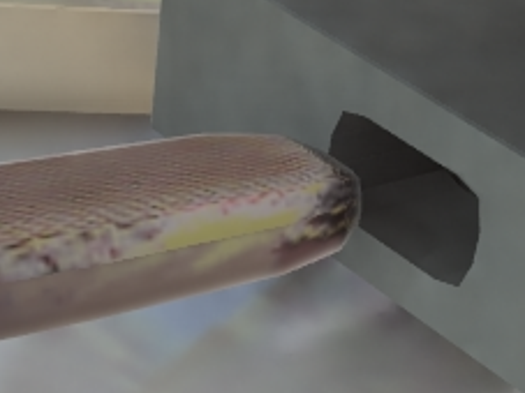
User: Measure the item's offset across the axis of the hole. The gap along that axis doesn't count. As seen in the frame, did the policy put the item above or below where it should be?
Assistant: Above
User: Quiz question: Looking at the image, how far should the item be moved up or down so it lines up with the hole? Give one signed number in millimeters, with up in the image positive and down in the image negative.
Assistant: -3 mm
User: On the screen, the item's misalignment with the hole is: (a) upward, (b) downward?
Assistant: (a) upward
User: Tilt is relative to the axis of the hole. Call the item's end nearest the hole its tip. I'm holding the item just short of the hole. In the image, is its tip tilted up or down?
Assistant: Down
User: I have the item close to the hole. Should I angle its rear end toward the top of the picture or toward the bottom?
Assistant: Bottom
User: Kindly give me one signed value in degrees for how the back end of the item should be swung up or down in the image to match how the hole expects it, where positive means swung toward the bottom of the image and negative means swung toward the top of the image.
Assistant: +3.8°
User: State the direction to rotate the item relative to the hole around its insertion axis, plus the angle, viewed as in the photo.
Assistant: clockwise, 9.1°
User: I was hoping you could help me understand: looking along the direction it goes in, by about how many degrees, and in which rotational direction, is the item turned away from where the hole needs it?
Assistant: 9.1° counterclockwise
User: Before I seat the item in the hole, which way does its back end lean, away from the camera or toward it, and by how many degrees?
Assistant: Away from the camera, by 12.1 degrees.
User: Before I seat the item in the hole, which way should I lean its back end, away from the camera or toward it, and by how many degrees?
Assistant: Toward the camera, by 12.1 degrees.
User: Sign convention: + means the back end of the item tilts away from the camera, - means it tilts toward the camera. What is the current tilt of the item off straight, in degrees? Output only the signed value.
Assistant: +12.1
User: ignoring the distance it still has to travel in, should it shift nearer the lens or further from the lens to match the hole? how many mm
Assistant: further from the lens, 1 mm
